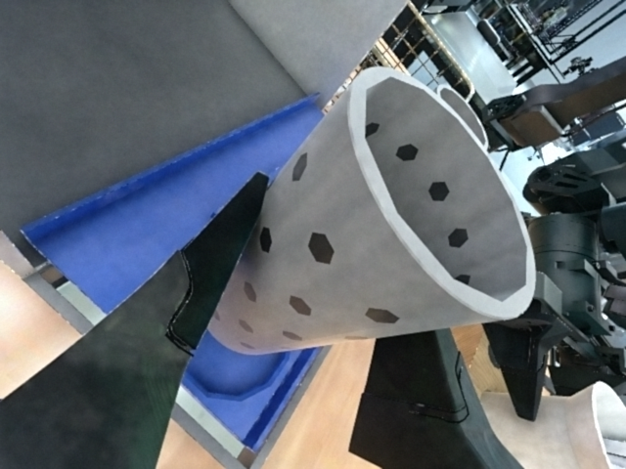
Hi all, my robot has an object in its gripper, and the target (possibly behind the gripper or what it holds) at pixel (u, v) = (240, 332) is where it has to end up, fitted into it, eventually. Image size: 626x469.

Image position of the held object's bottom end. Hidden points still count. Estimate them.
[257, 292]

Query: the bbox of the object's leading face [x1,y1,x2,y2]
[197, 239, 306, 354]

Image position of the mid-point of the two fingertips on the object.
[340, 220]

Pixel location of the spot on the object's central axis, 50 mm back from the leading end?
[310, 261]

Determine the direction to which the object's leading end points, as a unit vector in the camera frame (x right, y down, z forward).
[-0.54, 0.38, 0.75]

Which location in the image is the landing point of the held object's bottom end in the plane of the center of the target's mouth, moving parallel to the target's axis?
[238, 303]

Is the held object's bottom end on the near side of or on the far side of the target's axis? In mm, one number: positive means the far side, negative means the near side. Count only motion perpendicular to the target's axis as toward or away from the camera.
4.6

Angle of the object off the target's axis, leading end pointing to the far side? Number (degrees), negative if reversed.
-1

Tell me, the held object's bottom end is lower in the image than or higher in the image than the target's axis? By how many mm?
higher, 15.9 mm

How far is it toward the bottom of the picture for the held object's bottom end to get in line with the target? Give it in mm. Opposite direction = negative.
15.9

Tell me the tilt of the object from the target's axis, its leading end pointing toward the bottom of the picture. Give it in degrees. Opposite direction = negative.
1
